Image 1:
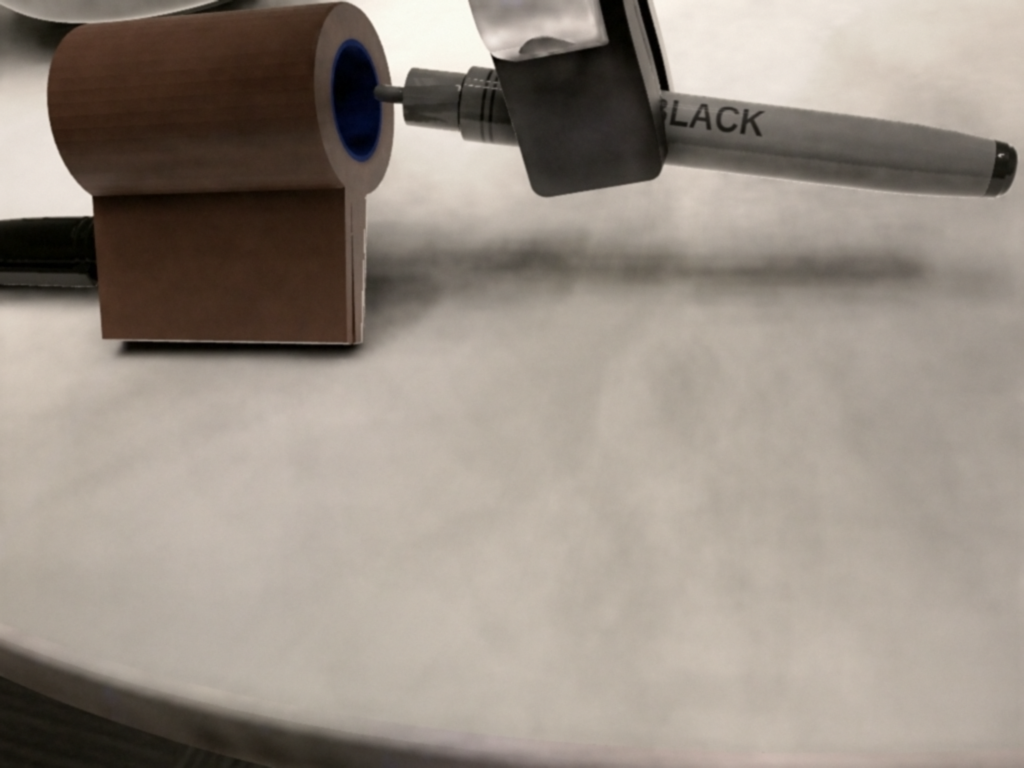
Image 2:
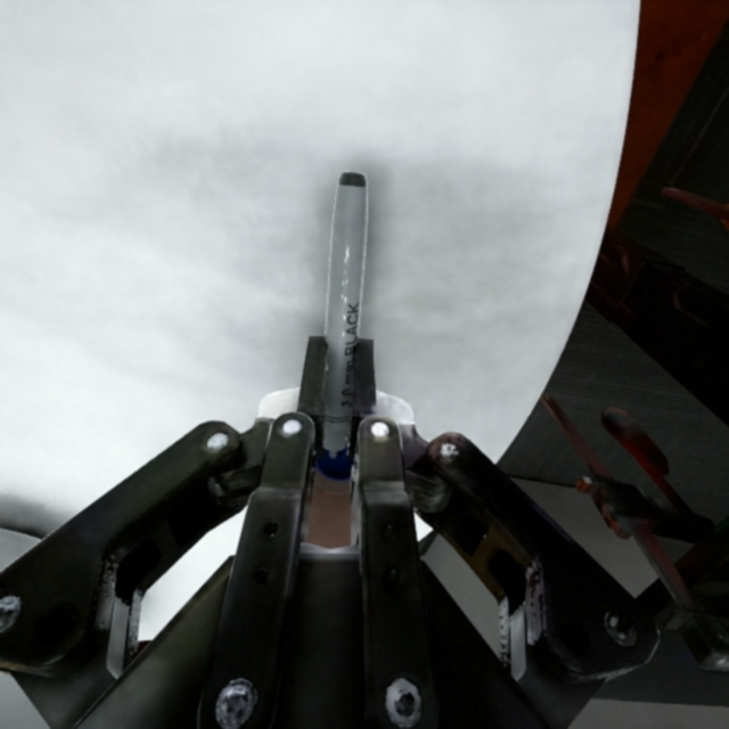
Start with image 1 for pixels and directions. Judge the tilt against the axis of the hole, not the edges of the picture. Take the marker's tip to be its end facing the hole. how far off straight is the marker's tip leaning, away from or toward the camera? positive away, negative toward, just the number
-5°

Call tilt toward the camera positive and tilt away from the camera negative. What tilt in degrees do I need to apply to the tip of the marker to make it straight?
-5°

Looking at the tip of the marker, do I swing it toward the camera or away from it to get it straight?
Away

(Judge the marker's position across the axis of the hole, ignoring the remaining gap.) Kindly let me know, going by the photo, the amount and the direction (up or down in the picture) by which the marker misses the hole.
Up, 1 mm

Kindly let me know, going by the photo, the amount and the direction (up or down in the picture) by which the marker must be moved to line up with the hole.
Down, 1 mm

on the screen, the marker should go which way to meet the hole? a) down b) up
a

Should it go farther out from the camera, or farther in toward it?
Farther in toward the camera, 3 mm.

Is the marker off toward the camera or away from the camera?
away from the camera

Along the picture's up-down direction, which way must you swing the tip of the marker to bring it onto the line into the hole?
Downward

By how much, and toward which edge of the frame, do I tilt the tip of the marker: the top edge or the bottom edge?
10° toward the bottom edge

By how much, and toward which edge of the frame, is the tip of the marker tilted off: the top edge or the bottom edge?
10° toward the top edge
